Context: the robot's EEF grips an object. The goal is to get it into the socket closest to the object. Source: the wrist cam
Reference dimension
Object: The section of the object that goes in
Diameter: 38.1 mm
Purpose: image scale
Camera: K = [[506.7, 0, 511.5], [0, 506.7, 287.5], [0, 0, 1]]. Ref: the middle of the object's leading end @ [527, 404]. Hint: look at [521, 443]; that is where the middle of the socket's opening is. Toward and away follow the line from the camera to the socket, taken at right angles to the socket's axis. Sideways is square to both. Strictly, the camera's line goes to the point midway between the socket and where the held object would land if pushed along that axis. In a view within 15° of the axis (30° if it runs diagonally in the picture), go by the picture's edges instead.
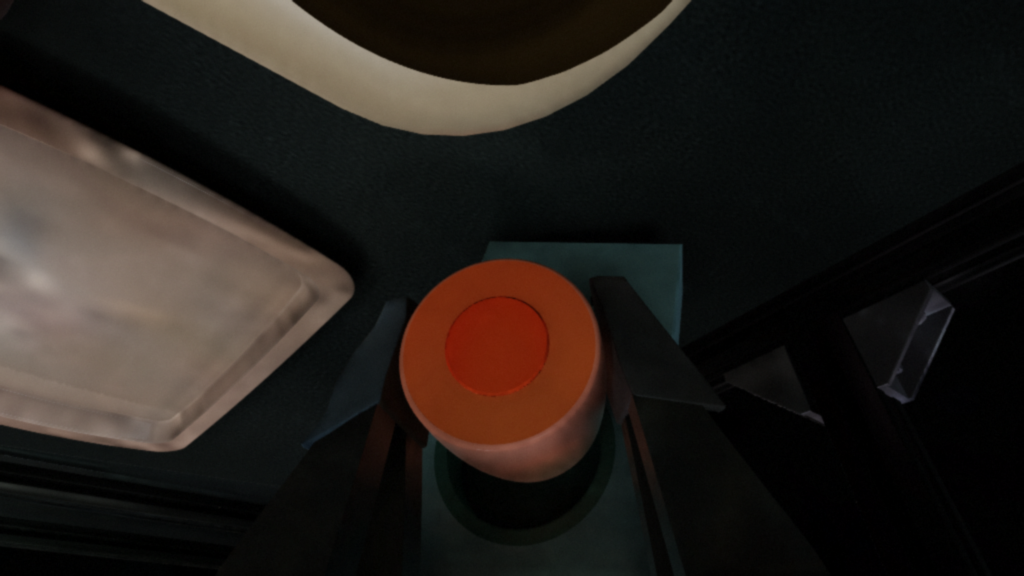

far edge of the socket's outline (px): [488, 384]
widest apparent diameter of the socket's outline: 162 px
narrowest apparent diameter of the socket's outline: 148 px
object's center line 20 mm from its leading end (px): [514, 379]
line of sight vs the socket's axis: 25.6°
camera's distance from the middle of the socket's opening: 13.8 cm
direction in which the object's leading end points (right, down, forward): [0.17, 0.47, 0.87]
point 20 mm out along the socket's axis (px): [500, 411]
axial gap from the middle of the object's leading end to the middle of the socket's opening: 13 mm
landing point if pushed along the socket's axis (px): [538, 425]
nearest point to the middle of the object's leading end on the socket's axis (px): [509, 424]
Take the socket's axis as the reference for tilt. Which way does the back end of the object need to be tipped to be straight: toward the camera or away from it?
The back end needs to be tipped away from the camera.
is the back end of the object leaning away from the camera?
no
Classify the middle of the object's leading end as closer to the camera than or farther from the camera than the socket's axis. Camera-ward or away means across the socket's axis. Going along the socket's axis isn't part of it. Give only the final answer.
farther
